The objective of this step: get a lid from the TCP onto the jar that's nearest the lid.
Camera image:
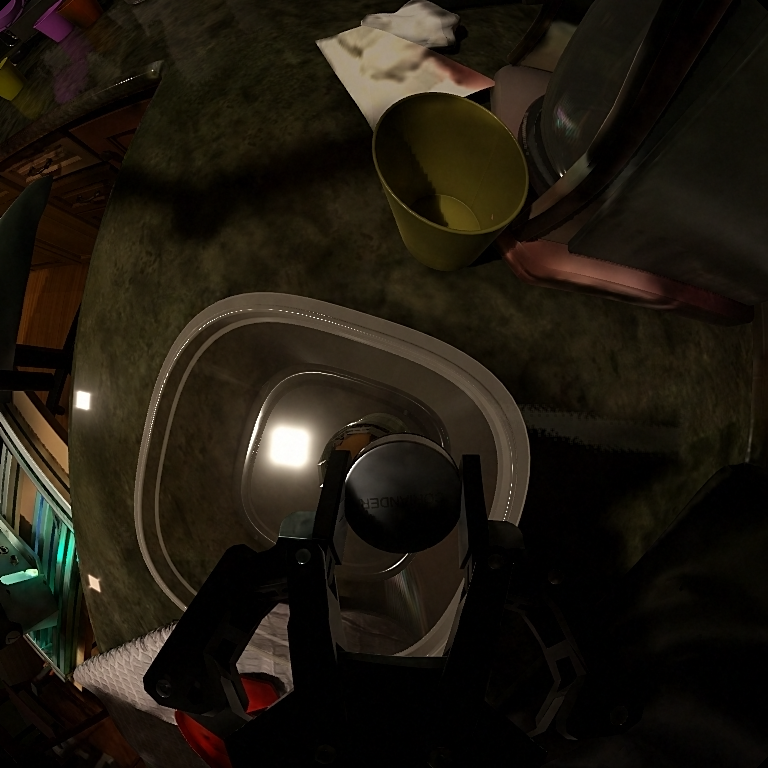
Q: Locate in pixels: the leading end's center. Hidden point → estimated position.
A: [403, 488]
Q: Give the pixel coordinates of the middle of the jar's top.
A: [361, 473]
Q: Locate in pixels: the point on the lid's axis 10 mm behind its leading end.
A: [402, 496]
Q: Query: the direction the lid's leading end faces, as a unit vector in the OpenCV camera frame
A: [0.09, -0.03, 1.00]
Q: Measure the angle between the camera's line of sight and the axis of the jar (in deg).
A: 15°
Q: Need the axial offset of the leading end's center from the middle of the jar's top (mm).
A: 8.1 mm
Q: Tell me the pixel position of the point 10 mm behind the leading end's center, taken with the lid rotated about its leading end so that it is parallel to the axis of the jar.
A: [402, 495]
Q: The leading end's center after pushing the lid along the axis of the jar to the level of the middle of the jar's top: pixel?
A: [403, 483]
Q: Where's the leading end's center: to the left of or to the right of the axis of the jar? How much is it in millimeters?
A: right, 17.4 mm
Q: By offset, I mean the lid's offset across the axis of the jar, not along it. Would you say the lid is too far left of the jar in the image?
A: No
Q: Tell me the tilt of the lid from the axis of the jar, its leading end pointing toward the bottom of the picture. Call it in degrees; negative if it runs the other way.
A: -3
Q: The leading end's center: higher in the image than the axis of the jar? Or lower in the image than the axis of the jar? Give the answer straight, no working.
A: lower
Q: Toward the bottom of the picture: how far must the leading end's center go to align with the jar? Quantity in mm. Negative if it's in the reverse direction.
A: -3.7
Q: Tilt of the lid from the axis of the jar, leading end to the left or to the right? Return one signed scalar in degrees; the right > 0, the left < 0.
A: 0
